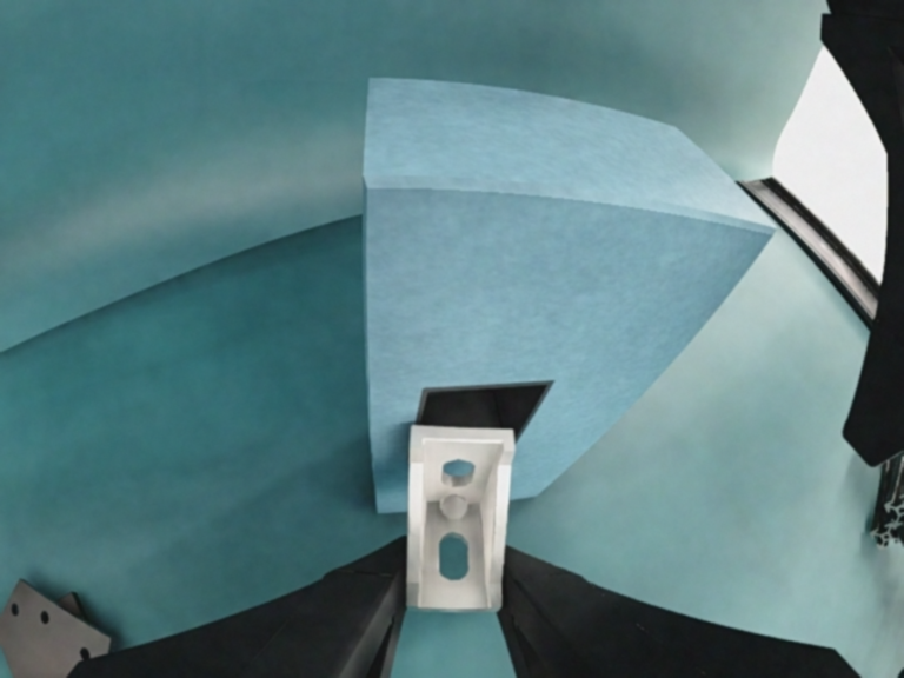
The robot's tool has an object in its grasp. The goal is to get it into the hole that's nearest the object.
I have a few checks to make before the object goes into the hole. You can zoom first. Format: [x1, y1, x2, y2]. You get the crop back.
[320, 340, 620, 640]
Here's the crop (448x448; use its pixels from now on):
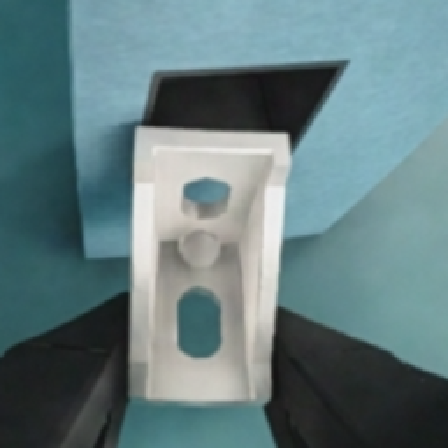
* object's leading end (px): (203, 189)
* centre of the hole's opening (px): (228, 129)
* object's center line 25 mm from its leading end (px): (205, 363)
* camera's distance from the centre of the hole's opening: 8.4 cm
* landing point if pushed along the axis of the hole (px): (196, 147)
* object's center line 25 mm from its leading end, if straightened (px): (233, 367)
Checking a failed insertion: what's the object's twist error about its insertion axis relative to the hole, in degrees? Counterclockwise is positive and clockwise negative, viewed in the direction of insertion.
4°
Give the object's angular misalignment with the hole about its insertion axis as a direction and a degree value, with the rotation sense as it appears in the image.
anticlockwise 4 deg
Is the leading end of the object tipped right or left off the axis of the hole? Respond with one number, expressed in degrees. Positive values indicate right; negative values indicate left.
7
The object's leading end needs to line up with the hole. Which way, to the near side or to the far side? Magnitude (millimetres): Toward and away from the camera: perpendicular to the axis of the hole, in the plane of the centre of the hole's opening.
near side, 4.4 mm
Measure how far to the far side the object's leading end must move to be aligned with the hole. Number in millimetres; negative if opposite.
-4.4
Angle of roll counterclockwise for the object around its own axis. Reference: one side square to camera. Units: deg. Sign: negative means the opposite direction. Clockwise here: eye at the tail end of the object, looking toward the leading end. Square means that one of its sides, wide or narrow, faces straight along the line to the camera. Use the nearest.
-5
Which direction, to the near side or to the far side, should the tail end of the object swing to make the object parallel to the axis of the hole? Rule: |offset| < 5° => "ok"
far side
